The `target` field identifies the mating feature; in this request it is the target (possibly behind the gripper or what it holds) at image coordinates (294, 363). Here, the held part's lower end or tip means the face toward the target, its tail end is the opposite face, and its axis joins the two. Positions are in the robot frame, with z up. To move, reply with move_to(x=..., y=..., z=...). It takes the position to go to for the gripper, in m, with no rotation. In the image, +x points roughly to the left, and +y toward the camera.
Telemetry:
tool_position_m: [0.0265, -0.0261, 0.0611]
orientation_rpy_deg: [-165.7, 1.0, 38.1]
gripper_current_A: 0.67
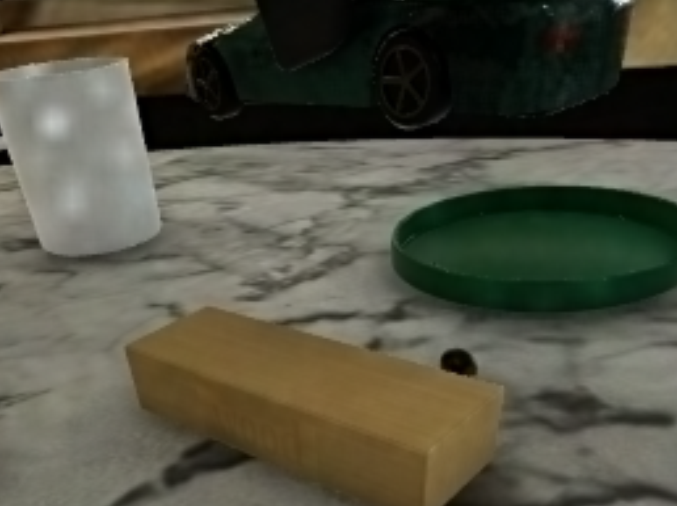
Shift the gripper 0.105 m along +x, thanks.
move_to(x=0.1315, y=-0.0261, z=0.0611)

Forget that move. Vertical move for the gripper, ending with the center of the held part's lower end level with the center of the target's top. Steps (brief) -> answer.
Now at [0.0265, -0.0261, 0.0611]
Move by [0.0000, 0.0000, -0.0362]
x: 0.0265 + 0.0000 = 0.0265
y: -0.0261 + 0.0000 = -0.0261
z: 0.0611 - 0.0362 = 0.0249
Final answer: move_to(x=0.0265, y=-0.0261, z=0.0249)
